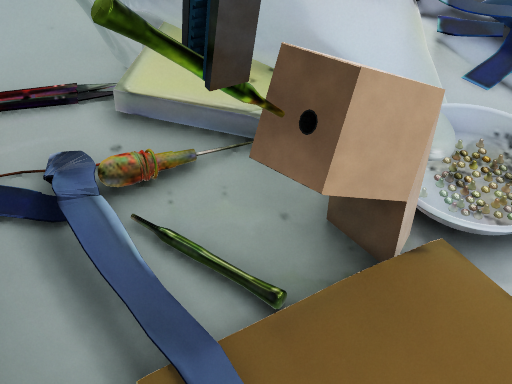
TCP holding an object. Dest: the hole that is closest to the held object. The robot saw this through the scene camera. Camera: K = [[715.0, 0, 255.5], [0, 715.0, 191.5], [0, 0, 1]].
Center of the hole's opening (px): (308, 122)
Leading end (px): (281, 114)
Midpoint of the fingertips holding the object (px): (215, 69)
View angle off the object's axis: 41°
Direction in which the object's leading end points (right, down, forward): [0.59, 0.25, 0.77]
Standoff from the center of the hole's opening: 14.2 mm
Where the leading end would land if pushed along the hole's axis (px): (304, 118)
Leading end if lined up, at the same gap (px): (285, 118)
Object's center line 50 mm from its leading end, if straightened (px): (187, 96)
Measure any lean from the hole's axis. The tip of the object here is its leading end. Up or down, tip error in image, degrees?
Down 13°
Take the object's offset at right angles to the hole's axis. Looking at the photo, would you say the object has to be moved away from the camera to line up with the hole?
No
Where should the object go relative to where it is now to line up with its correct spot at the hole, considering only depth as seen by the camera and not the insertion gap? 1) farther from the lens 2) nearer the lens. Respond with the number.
2
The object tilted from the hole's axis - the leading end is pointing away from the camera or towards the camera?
Away
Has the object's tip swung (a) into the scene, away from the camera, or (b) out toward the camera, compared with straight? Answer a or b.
a
